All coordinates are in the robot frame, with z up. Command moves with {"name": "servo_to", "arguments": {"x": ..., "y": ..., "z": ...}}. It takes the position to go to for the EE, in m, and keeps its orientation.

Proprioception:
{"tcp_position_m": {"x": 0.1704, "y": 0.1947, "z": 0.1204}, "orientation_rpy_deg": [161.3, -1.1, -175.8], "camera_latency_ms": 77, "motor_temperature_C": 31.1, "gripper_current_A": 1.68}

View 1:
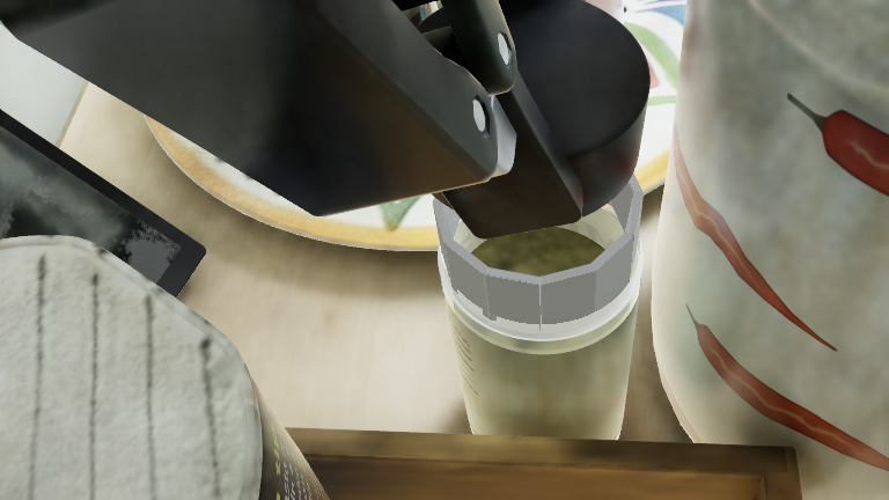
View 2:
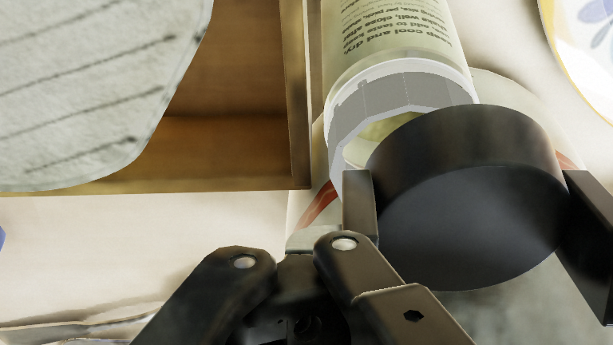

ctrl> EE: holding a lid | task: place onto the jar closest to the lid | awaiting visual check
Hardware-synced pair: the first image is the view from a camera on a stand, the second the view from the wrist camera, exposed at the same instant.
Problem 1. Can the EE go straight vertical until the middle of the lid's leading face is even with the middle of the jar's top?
{"name": "servo_to", "arguments": {"x": 0.1704, "y": 0.1947, "z": 0.1135}}
